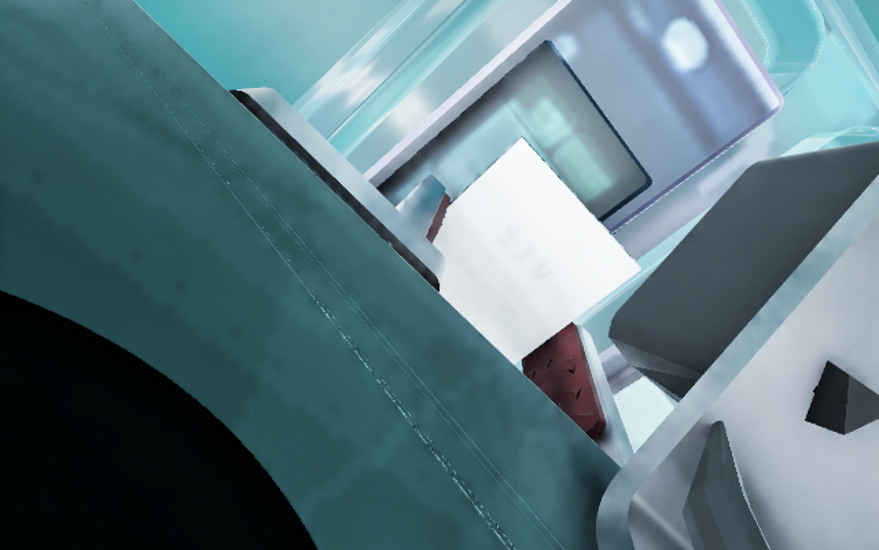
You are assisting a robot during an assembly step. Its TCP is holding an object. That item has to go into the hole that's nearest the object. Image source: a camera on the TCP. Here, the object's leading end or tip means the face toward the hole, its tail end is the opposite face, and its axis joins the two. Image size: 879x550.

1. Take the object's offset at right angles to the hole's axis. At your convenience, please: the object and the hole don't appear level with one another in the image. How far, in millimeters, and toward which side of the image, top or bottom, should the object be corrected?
Toward the top, 21 mm
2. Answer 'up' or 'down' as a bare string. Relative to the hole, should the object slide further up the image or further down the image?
up
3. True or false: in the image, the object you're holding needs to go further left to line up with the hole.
False
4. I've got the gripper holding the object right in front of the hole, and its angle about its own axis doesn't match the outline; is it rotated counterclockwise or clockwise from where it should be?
It's rotated 4° counterclockwise from where it should be.
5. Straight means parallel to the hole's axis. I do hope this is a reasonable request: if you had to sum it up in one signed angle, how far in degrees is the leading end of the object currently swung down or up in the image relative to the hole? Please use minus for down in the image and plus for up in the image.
+5°
